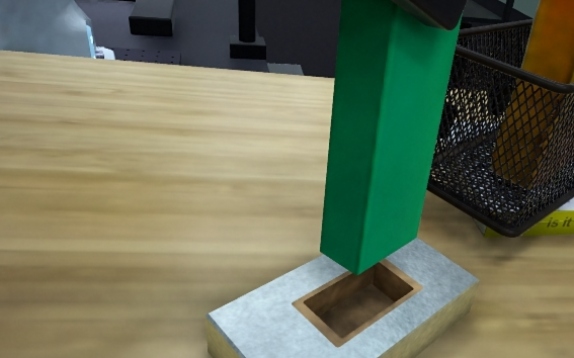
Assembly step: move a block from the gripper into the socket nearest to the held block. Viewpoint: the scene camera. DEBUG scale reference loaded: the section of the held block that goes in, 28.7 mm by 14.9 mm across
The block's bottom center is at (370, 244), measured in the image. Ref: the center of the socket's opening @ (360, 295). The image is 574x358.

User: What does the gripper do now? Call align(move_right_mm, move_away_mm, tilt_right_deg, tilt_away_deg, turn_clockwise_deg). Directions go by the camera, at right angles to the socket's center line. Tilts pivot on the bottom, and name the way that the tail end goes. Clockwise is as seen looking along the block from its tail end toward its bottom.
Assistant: align(-0.3, -8.4, 1, -4, 4)

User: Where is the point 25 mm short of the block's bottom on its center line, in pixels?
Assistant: (381, 171)

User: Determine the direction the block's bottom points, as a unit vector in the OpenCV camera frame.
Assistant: [-0.13, 0.87, 0.48]

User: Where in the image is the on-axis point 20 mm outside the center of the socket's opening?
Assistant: (369, 244)

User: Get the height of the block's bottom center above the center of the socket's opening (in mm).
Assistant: 13.1 mm

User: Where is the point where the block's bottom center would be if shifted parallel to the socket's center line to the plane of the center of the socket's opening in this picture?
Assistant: (364, 276)

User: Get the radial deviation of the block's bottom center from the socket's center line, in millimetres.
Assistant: 8.4 mm
